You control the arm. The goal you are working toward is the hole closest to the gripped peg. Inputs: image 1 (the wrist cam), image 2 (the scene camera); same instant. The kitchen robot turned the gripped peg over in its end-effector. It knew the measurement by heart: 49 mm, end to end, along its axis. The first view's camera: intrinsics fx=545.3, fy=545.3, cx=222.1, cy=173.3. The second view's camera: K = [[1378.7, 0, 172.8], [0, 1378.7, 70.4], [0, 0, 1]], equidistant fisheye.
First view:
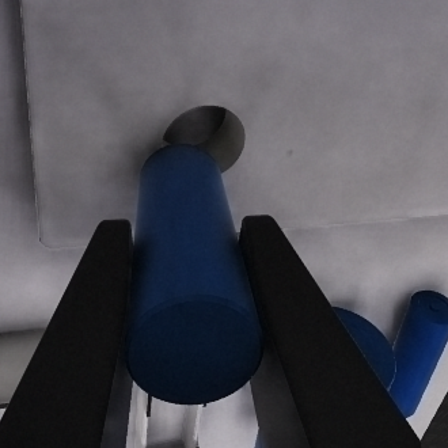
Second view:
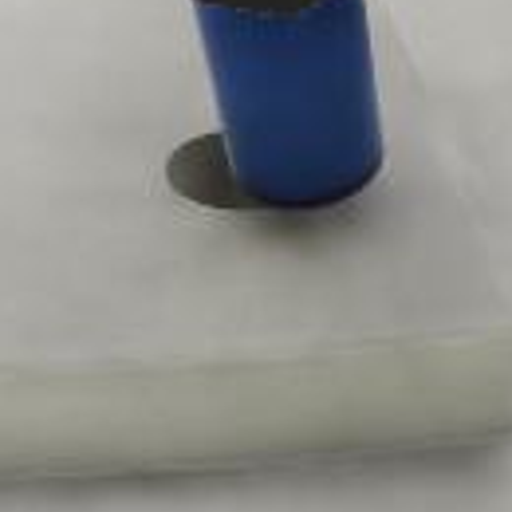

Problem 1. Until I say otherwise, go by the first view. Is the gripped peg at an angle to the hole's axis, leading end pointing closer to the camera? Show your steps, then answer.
If it were straight, the gripped peg would be seen about 37° from end-on
It's seen about 24° from end-on
Its back end leans 37 - 24 = 13° closer to the camera, so its leading end points farther from the camera
=> No
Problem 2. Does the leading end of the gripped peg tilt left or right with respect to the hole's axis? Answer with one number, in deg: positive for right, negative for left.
+6
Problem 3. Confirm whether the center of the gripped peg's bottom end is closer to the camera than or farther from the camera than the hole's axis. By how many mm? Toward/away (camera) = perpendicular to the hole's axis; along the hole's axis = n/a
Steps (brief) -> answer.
The first view: leading end at (180, 180), hole at (204, 144)
The second view: leading end at (308, 158), hole at (244, 166)
Let g be the gap along the axis, d the offset away from the first view's camera, and s the offset to the right in the first view
s ≈ -7.1 mm
In the first view it looks 4.4 mm out along the axis: 0.56 g + 0.83 d + 0.05 s = 4.4
In the second view it looks 0.8 mm out along the axis: 0.86 g + 0.26 d + 0.44 s = 0.8
Solving: g = 3.6 mm, d = 3.3 mm
=> 3.3 mm farther
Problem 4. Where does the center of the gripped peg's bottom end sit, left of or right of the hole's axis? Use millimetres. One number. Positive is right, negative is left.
-7.1
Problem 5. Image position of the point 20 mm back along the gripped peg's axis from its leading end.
(184, 231)
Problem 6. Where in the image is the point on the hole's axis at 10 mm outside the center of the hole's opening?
(217, 172)
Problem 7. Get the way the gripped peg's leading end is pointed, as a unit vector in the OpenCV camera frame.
[-0.10, -0.39, 0.91]
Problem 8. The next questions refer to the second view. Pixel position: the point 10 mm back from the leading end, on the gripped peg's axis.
(294, 83)
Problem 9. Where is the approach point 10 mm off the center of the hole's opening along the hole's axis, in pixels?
(243, 83)
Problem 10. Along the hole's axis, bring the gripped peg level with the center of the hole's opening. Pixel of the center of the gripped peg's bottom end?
(307, 187)
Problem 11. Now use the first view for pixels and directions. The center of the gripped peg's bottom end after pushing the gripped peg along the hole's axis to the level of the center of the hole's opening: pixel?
(176, 171)
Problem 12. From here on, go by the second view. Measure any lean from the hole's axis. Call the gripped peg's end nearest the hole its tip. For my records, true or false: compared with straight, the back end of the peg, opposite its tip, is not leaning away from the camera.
True
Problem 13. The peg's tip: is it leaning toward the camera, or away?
away
